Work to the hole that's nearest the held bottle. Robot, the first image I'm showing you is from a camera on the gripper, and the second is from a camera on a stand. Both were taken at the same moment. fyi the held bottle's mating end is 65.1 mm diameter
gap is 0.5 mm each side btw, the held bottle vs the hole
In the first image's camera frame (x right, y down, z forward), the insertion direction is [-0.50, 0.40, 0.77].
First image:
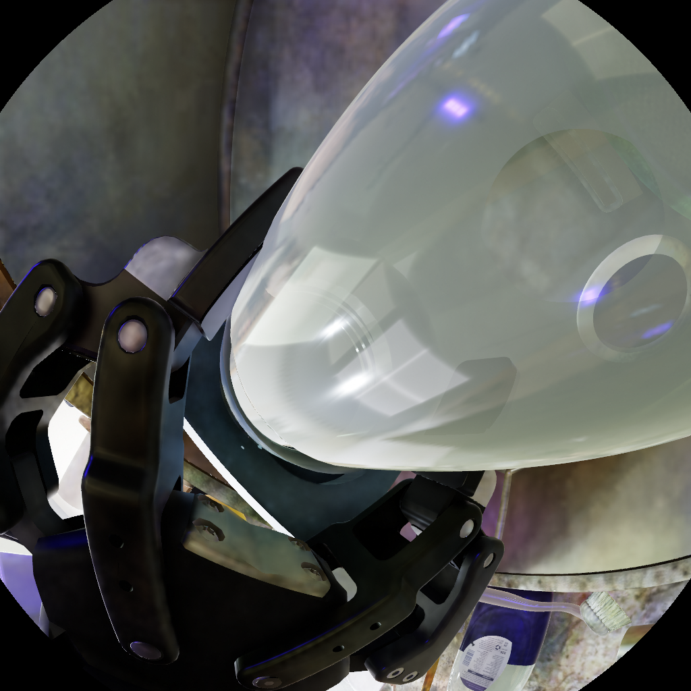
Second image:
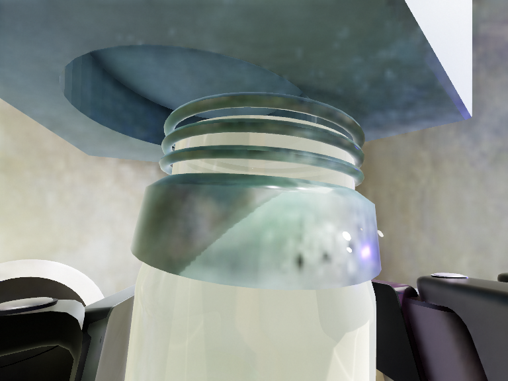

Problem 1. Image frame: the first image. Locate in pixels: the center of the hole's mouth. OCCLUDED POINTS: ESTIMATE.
[329, 405]
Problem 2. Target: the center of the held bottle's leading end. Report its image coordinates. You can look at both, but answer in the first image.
[298, 377]
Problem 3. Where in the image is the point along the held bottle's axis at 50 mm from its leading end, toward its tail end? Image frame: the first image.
[378, 335]
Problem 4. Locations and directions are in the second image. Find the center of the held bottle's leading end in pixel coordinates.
[261, 148]
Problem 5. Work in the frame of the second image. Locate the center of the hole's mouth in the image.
[210, 130]
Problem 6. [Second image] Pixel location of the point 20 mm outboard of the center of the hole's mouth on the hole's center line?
[209, 191]
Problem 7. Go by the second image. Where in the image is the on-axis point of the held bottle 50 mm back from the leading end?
[250, 294]
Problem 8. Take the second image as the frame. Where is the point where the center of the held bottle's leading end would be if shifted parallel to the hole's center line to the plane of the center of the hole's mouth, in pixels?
[261, 136]
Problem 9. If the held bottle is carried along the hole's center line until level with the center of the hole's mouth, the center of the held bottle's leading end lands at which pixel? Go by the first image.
[294, 380]
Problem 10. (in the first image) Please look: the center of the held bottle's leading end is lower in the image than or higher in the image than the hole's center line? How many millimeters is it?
Higher, 8.0 mm
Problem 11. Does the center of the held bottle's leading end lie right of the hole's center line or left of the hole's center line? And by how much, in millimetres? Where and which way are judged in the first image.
Left, 16.1 mm
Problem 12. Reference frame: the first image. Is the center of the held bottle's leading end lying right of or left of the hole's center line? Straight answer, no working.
Left
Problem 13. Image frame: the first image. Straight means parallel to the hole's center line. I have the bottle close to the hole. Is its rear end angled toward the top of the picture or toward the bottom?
Bottom
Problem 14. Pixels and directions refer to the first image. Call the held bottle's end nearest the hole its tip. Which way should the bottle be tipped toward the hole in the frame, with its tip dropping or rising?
dropping
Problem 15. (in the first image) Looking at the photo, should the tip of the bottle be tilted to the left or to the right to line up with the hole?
To the right.
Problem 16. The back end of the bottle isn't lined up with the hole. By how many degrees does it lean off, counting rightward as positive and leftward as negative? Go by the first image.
+3°
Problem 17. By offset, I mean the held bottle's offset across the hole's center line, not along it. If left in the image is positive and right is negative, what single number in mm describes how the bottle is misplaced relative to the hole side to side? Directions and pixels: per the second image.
-17.6 mm
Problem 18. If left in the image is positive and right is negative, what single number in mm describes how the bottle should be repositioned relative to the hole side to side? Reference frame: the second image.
+17.6 mm
